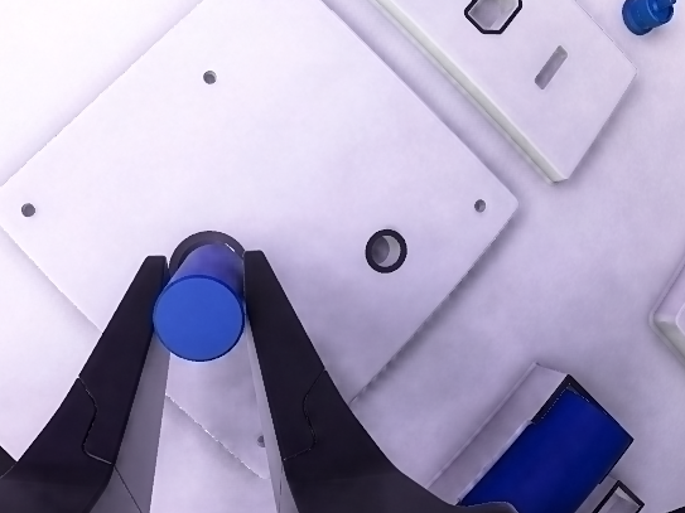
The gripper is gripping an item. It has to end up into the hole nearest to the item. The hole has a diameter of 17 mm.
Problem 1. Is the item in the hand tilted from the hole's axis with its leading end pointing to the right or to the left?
right

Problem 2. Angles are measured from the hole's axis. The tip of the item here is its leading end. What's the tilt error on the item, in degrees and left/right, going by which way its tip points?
8° right

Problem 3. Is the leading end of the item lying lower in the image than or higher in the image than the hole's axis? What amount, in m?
0.0000 m

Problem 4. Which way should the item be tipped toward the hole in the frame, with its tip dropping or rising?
dropping

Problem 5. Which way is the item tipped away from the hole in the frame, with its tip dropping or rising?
rising

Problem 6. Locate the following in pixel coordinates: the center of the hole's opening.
(209, 271)

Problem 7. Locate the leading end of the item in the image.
(213, 276)

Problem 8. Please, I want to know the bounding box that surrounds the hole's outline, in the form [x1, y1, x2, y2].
[177, 239, 241, 302]

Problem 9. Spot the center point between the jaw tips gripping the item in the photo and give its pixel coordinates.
(198, 267)

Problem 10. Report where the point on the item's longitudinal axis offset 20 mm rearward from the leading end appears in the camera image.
(208, 290)

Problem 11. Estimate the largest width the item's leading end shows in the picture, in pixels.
66

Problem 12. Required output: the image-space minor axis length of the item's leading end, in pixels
63

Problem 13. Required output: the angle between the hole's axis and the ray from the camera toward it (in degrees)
7

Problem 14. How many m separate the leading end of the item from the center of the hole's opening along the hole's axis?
Hard to tell when looking along the axis: probably 0.0100 to 0.0300 m. A look from the side would settle it.

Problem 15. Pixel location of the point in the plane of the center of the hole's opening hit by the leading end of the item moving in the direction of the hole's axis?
(208, 271)
